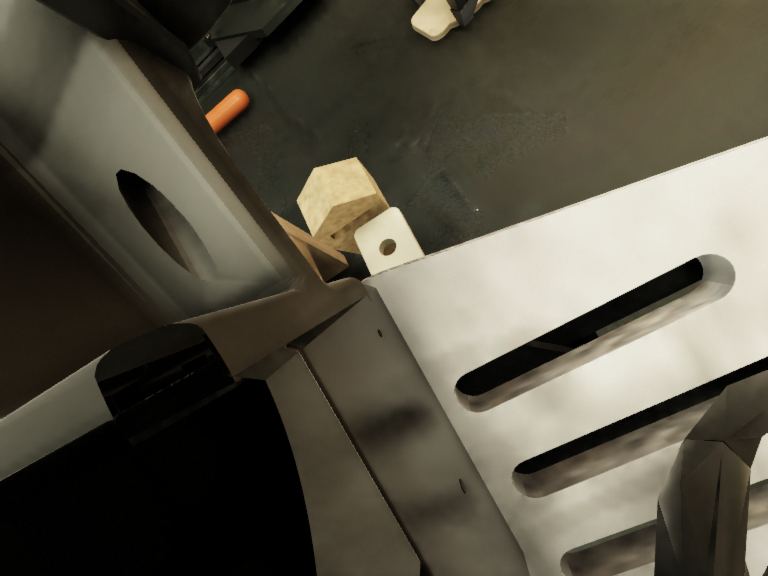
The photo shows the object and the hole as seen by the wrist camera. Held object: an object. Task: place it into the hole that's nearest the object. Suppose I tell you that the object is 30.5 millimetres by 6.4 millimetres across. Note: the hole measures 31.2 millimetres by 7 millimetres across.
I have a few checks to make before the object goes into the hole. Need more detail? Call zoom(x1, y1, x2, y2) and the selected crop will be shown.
zoom(300, 140, 440, 280)
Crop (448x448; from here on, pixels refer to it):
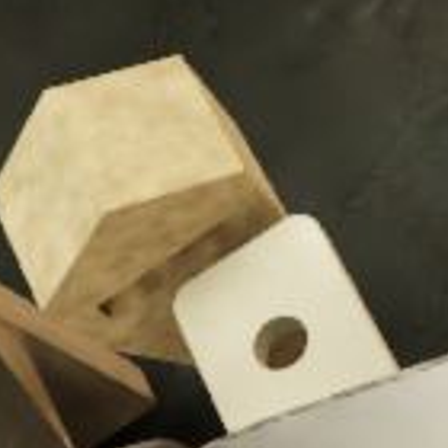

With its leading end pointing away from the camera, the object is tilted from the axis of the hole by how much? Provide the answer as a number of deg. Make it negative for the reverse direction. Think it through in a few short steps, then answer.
Leading end at [241, 255]
30 mm back along its center line: [306, 387]
If it were straight, that would be at [313, 390]
The difference has a component of 5.6 px toward the camera
At about 2.31 px/mm, that's 5.6 / 2.31 = 2.4 mm
Its back end leans asin(2.4 / 30) = 5° that way, so its leading end points away from the camera
Final answer: 5

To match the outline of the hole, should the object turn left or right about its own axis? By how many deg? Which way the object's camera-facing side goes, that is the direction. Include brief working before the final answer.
Across its leading end, its midline runs from [178, 295] to [305, 214]
Matched to the hole, that would run from [179, 296] to [305, 213]
So it's rolled about 1° right
Final answer: left, 1°

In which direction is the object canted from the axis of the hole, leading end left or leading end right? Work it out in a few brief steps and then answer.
Leading end at [241, 255]
30 mm back along its center line: [306, 387]
If it were straight, that would be at [313, 390]
The difference has a component of 5.4 px left
At about 5.88 px/mm, that's 5.4 / 5.88 = 0.9 mm
Its back end leans asin(0.9 / 30) = 2° that way, so its leading end points right
Final answer: right
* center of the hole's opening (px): [172, 268]
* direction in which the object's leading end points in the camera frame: [-0.38, -0.83, 0.42]
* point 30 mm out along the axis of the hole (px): [240, 401]
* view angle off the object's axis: 54°

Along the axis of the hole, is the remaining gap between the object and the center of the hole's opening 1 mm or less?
no
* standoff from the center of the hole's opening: 4.7 mm
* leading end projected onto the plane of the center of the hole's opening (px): [230, 235]
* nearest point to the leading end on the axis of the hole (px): [182, 288]
